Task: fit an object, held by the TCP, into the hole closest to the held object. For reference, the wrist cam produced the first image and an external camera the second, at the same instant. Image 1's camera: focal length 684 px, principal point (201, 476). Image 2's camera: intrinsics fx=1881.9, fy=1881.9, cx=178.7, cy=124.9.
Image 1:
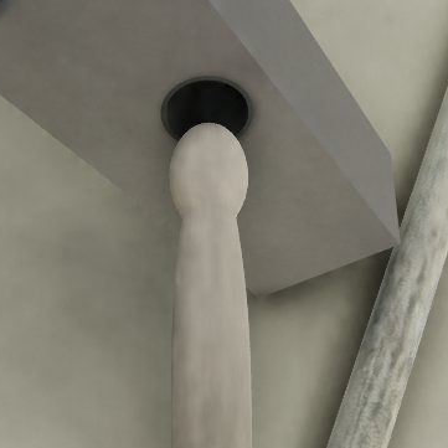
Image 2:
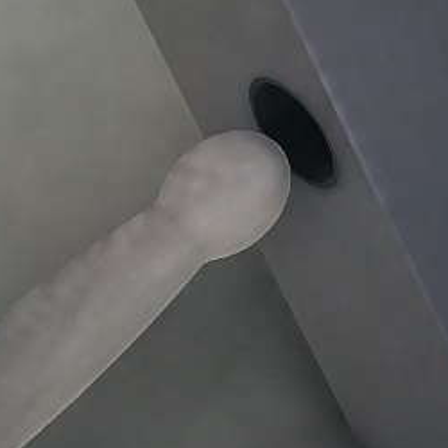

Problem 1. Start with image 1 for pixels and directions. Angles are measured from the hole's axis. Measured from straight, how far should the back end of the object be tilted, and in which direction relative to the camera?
11°, toward the camera

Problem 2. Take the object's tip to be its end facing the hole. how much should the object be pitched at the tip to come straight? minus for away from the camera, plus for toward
-11°

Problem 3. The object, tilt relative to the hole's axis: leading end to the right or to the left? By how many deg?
right, 1°

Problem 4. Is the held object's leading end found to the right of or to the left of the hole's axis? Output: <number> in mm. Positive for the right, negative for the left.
+0.2

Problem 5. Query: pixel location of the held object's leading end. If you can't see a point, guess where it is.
(208, 128)

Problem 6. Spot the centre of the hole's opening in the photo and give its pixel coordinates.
(206, 114)

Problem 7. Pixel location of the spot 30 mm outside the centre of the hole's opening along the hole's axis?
(210, 253)

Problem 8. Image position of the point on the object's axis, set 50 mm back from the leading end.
(211, 390)

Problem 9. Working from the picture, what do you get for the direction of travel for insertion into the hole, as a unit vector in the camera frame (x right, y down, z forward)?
[-0.02, -0.96, 0.27]

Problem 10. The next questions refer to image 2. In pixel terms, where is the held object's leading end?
(278, 146)

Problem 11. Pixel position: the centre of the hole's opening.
(292, 133)

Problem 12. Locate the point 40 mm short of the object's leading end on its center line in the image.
(48, 348)

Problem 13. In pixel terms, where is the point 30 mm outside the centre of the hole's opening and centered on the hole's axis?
(116, 261)

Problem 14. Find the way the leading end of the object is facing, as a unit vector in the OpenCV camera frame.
[0.74, -0.64, 0.21]

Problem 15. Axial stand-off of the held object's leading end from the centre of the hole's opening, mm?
2.7 mm

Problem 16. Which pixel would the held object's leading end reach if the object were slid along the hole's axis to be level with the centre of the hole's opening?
(293, 136)

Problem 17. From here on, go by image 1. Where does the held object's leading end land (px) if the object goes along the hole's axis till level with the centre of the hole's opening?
(207, 116)

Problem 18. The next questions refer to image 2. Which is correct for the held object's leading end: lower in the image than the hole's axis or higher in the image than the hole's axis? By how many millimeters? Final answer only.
lower, 0.4 mm
